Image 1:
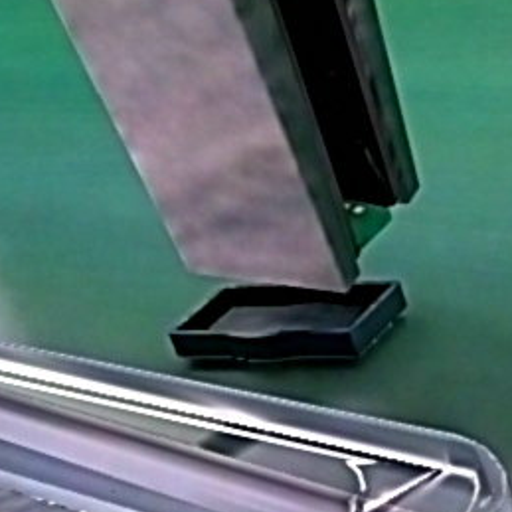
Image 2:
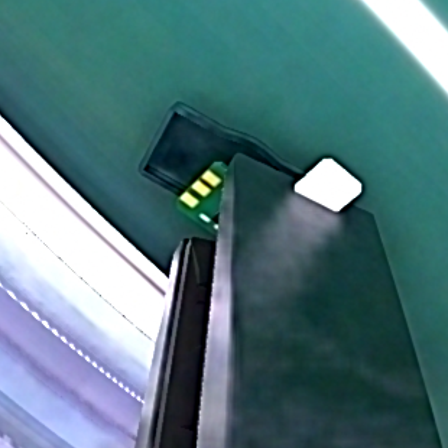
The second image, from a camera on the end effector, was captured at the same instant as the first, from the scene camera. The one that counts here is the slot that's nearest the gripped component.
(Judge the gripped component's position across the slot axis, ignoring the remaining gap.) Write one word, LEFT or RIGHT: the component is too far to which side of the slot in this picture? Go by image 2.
RIGHT
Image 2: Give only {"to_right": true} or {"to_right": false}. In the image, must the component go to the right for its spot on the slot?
{"to_right": false}
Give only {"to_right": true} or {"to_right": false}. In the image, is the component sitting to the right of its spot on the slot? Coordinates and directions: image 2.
{"to_right": true}
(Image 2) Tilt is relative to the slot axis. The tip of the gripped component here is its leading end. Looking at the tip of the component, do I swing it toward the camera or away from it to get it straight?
Away
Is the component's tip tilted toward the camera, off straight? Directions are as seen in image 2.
Yes.
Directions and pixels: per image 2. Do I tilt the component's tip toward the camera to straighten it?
No.
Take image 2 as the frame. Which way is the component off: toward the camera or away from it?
Away from the camera, 2 mm.
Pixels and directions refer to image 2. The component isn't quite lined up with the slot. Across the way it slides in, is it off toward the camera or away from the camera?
away
